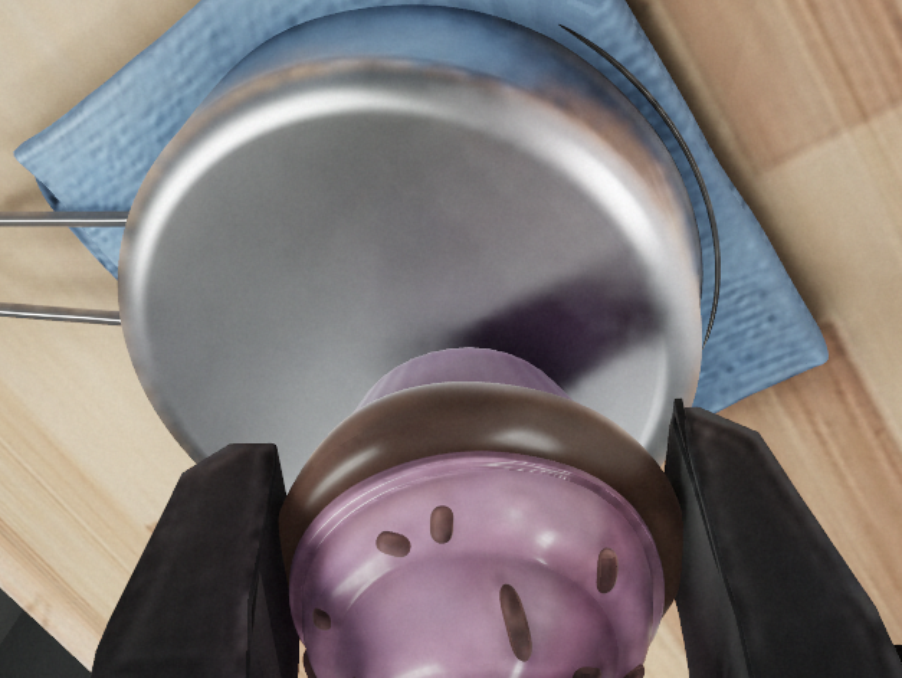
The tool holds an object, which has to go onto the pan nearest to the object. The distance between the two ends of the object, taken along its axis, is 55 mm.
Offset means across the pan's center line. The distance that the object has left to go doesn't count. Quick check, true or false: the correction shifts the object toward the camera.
True
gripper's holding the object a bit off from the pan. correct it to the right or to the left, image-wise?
to the left
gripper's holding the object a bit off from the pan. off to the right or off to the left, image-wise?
to the right
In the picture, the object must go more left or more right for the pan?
More left
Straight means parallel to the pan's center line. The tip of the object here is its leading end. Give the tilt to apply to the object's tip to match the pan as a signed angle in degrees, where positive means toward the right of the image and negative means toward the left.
+12°
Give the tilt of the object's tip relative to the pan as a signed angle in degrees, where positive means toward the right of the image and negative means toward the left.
-12°
